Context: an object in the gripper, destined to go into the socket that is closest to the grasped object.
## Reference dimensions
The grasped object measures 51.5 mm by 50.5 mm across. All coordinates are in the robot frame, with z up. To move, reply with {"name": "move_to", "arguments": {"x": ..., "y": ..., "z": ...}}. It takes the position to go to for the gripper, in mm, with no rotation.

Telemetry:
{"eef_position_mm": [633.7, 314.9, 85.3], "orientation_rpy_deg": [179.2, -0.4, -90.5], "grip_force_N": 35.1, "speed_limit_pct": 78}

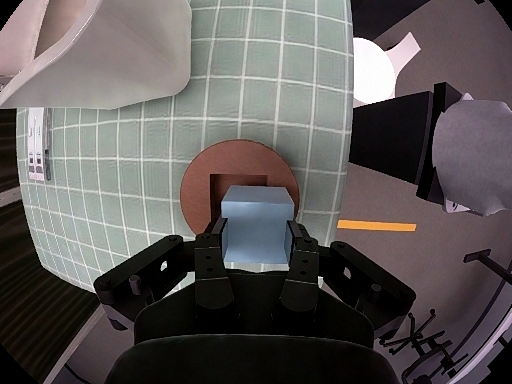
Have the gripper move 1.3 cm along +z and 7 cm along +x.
{"name": "move_to", "arguments": {"x": 703.7, "y": 314.9, "z": 98.3}}
